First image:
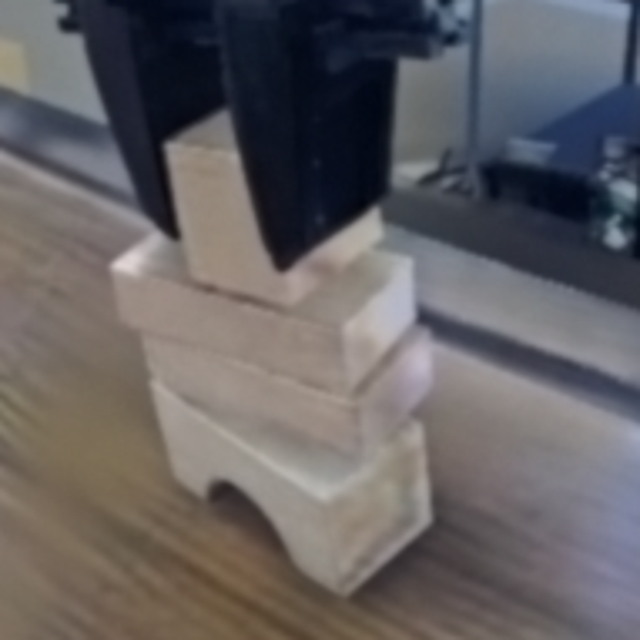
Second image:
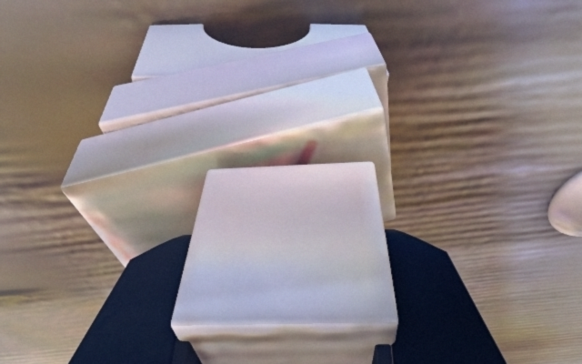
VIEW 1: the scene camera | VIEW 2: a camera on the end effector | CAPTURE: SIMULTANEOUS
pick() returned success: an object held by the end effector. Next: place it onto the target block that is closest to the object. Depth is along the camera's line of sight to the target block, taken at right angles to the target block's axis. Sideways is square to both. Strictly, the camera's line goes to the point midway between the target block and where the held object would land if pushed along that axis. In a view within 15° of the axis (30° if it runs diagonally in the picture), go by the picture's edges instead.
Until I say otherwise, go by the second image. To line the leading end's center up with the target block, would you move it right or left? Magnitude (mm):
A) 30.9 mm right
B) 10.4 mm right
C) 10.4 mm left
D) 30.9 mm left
C
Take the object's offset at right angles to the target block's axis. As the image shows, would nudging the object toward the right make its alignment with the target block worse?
Yes
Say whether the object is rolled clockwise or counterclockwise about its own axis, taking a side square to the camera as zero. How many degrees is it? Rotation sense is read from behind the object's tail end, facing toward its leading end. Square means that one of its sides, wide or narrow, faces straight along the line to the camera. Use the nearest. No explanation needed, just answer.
Counterclockwise, 6 deg
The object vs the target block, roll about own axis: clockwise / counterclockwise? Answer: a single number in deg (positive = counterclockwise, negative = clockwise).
-8
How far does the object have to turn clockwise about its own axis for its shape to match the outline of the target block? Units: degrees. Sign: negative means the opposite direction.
-8
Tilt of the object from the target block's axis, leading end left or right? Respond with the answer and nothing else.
Right
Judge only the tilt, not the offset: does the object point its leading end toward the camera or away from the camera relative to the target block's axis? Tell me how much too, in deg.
Toward, 2 deg
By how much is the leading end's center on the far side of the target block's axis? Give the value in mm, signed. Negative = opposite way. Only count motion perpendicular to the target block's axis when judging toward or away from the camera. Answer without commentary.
0.1
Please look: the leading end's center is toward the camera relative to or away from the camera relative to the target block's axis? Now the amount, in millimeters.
Away, 0.1 mm
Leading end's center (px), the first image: [287, 259]
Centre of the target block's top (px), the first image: [256, 261]
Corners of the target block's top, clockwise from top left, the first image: [108, 265], [191, 204], [413, 257], [340, 331]
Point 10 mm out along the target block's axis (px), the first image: [251, 217]
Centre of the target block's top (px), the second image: [240, 205]
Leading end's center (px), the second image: [295, 218]
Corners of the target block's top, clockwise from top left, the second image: [56, 188], [384, 107], [398, 221], [132, 279]
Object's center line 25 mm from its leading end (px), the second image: [291, 345]
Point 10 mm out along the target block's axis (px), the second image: [240, 245]
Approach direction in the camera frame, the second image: [-0.08, -0.67, 0.74]
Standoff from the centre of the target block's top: 4.1 mm
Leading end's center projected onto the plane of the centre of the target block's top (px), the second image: [293, 203]
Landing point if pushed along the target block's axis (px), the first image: [289, 277]
